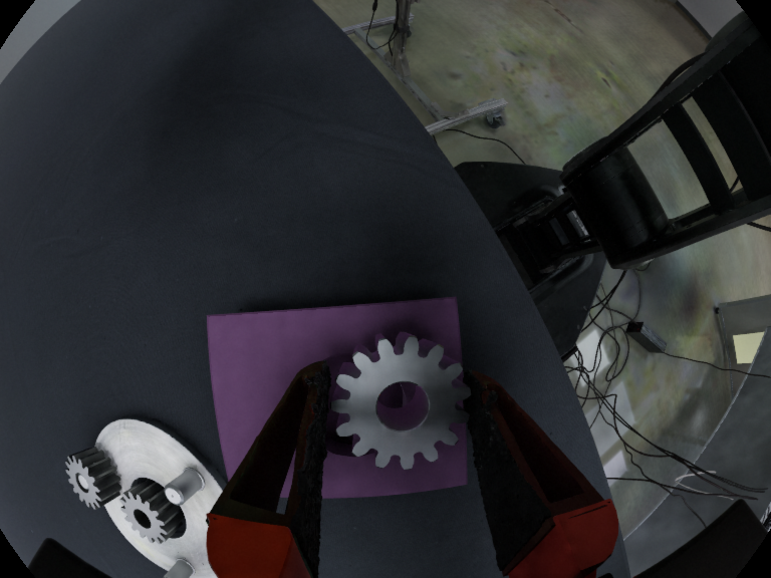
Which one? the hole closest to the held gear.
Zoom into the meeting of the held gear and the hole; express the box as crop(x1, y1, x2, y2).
crop(250, 190, 570, 510)
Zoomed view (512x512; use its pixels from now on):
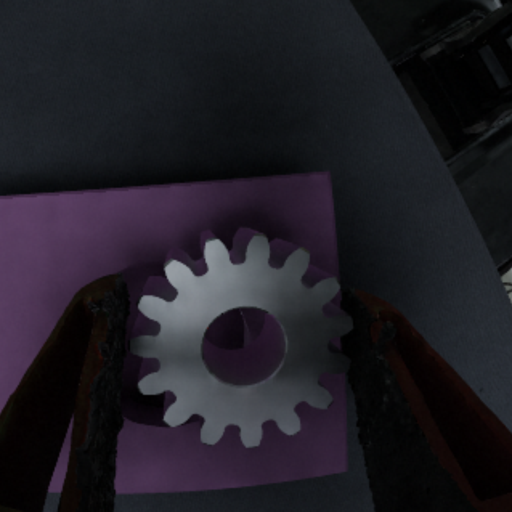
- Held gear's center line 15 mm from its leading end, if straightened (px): [236, 331]

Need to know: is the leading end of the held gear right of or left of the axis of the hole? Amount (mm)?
Right, 17.3 mm

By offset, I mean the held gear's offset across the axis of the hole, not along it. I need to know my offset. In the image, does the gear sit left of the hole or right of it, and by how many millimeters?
Right of it, 17.3 mm
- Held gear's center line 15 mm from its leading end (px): [238, 334]

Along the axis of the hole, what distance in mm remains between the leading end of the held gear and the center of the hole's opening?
Can't tell exactly when looking along the axis: roughly 14 to 29 mm. A side view would settle it.
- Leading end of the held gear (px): [231, 317]
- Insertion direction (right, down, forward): [-0.04, 0.13, 0.99]

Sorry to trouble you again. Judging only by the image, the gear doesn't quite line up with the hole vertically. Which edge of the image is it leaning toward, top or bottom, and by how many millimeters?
Top, 11.3 mm
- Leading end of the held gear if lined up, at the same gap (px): [156, 364]
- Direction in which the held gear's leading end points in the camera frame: [-0.07, 0.09, 0.99]
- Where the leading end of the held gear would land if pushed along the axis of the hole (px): [227, 306]
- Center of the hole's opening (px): [161, 347]

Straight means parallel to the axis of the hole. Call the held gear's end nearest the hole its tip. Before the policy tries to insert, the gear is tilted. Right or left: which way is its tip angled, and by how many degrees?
Left, 1.5 degrees
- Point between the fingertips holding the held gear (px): [237, 311]
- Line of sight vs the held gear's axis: 14.2°
